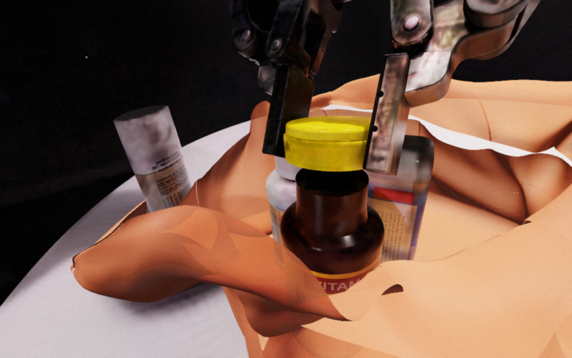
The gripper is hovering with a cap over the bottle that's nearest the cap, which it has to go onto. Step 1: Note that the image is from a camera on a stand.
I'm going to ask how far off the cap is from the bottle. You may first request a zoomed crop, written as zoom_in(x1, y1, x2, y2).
zoom_in(230, 90, 390, 250)
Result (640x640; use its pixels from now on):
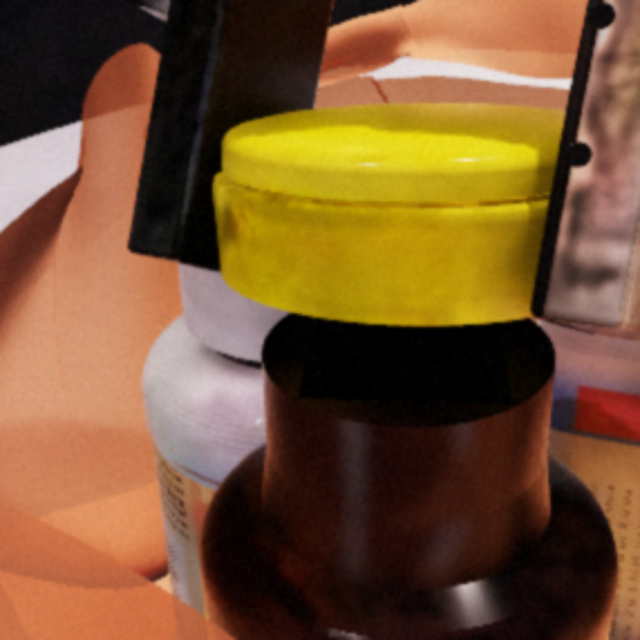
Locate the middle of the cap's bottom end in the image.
(411, 264)
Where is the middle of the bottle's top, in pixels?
(405, 347)
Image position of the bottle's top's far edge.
(406, 284)
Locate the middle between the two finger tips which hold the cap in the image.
(382, 307)
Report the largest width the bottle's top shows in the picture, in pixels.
295 px
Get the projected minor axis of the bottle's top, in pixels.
142 px
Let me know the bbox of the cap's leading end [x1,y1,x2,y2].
[221, 221, 613, 325]
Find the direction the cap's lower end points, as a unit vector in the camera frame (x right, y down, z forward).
[0.04, 0.94, 0.35]
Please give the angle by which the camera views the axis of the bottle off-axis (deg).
61 degrees
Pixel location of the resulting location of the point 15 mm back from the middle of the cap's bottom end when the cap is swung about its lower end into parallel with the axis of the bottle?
(414, 123)
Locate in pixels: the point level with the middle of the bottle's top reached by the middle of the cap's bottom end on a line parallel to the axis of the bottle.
(409, 346)
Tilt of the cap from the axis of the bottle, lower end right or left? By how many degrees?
0 degrees
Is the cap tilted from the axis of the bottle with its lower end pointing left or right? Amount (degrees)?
0 degrees
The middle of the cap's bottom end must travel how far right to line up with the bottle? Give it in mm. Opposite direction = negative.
-0.5
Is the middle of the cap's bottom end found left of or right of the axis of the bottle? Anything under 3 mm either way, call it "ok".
ok
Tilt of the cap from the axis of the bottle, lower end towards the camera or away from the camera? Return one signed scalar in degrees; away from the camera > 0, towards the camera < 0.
-9
